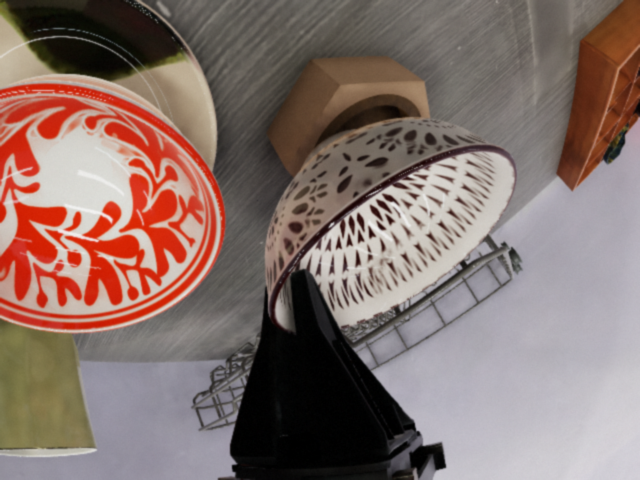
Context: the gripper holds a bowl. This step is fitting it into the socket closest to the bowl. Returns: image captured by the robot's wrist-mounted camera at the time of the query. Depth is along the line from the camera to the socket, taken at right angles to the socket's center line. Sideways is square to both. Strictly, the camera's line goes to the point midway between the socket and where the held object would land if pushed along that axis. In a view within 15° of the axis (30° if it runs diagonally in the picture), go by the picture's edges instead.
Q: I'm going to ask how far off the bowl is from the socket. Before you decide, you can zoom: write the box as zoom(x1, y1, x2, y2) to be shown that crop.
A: zoom(240, 10, 540, 310)
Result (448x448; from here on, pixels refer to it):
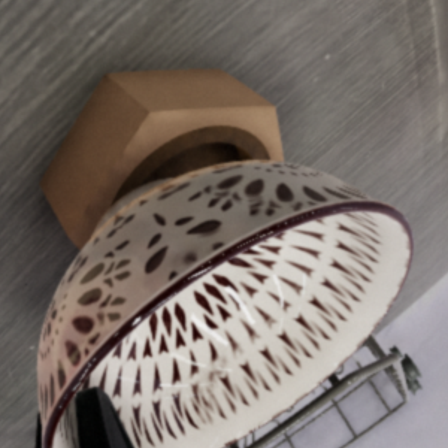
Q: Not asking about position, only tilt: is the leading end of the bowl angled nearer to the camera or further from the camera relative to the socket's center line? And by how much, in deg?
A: 1° further
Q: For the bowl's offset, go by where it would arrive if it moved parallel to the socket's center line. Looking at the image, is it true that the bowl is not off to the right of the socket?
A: Yes
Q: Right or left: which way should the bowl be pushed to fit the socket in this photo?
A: It should be pushed to the right.
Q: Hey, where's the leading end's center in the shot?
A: (153, 235)
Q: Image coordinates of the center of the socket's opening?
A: (194, 210)
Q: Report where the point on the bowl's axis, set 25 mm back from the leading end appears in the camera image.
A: (189, 286)
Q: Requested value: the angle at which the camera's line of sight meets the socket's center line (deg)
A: 52
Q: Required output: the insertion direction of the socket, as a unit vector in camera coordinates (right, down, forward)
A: [-0.41, -0.77, 0.49]
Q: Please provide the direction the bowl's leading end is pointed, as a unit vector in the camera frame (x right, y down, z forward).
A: [-0.40, -0.76, 0.52]
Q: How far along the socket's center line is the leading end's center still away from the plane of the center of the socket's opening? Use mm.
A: 1.6 mm
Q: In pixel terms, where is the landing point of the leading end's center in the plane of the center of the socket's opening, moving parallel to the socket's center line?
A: (150, 232)
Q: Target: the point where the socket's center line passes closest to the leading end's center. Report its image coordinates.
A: (197, 213)
